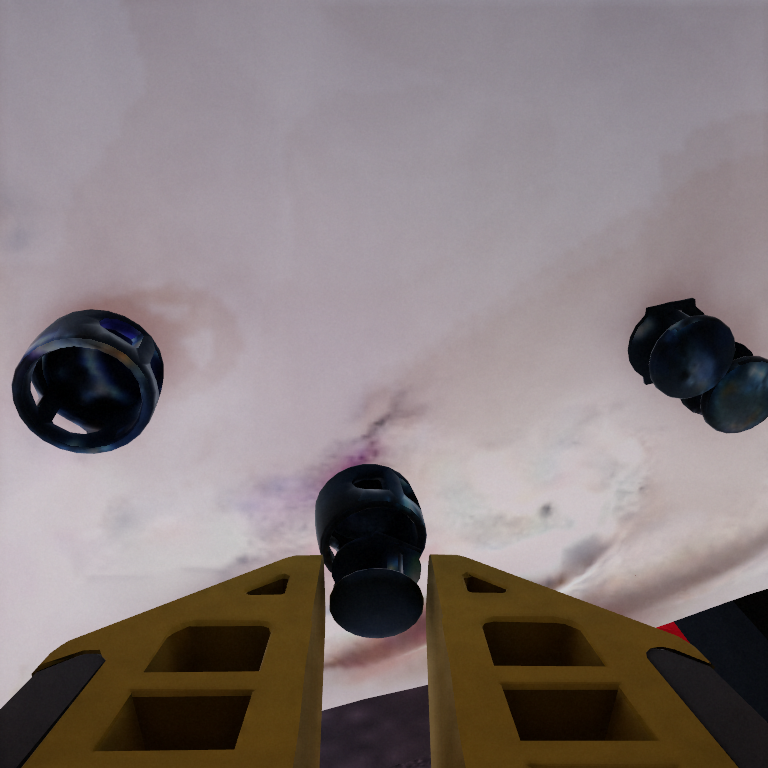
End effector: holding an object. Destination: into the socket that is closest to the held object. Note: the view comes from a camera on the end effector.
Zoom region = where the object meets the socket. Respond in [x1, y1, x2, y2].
[290, 460, 450, 620]
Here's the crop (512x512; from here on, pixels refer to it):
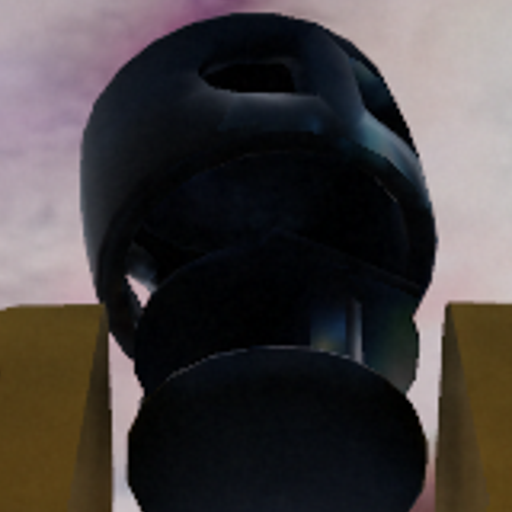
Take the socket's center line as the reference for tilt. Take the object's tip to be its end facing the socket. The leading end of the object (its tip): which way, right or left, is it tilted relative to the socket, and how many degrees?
Right, 9.8°
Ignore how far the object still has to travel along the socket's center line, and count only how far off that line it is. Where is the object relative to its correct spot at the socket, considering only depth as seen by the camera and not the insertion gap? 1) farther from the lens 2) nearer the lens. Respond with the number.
1
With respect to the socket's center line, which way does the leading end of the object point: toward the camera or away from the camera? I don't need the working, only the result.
Toward
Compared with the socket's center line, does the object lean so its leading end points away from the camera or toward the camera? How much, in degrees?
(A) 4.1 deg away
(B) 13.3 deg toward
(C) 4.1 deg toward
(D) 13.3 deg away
C
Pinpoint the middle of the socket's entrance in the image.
(270,273)
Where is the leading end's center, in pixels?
(276,341)
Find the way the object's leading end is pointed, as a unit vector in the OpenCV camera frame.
[-0.01, -0.52, 0.85]
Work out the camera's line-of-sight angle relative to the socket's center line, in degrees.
40.8 deg
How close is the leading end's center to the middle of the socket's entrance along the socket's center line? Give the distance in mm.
1.7 mm
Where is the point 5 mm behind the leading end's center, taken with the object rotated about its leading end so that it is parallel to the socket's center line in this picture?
(294,419)
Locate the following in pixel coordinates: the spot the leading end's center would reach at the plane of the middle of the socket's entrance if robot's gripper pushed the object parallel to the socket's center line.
(270,317)
